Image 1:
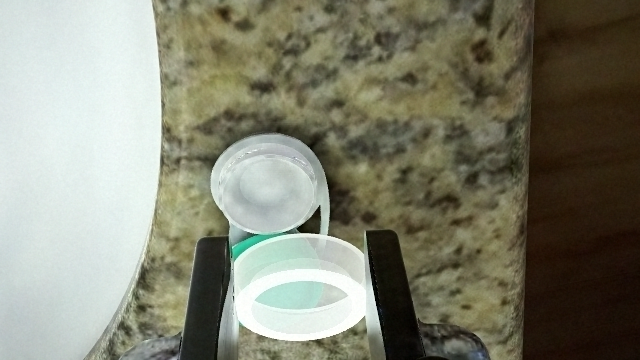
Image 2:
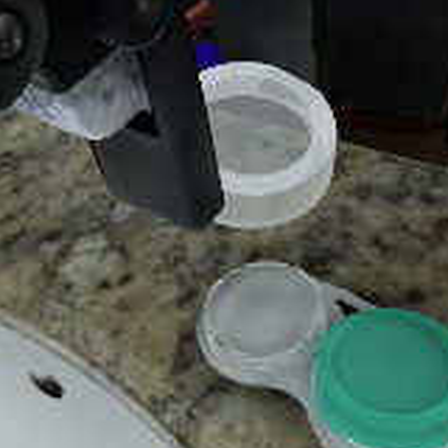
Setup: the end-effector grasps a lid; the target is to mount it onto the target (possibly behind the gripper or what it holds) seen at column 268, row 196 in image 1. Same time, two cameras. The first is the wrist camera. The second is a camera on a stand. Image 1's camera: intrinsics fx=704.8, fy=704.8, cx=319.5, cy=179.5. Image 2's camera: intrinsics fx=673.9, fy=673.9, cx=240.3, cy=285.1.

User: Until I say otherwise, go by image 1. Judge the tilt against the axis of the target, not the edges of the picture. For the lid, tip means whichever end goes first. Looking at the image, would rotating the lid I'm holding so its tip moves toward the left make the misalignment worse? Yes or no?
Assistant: No
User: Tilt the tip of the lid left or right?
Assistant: Left
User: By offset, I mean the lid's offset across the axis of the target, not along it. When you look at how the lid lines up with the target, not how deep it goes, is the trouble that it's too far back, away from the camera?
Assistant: No
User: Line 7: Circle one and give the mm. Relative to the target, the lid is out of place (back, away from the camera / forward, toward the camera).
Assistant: Forward, toward the camera, 4 mm
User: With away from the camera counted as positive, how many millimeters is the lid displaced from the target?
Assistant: -4 mm
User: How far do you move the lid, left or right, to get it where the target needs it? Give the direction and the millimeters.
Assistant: 6 mm left
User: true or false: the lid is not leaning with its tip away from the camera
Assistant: true
